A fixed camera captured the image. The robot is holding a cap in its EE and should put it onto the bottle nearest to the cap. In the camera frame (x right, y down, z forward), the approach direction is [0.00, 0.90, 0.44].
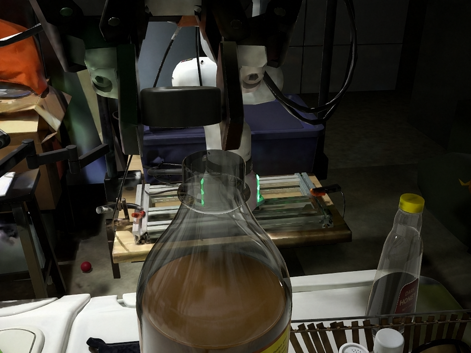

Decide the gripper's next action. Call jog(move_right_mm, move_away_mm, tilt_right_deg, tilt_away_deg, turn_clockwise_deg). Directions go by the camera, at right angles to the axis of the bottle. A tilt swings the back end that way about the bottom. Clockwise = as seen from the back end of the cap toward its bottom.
jog(11.3, -4.1, 0, -12, 0)
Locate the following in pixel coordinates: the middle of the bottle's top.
(213, 160)
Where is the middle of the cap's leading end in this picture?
(182, 122)
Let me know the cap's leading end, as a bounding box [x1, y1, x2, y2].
[141, 117, 222, 127]
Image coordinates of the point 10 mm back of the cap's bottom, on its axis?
(180, 95)
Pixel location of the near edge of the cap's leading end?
(181, 127)
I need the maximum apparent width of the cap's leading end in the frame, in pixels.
80 px
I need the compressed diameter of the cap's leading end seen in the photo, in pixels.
10 px
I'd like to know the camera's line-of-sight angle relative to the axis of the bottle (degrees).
66 deg
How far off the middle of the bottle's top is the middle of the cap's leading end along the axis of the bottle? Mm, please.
14.5 mm
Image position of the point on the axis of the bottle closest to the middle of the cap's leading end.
(212, 125)
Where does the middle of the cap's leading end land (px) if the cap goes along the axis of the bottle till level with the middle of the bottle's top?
(184, 157)
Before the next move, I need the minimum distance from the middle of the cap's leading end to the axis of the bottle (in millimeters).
12.0 mm
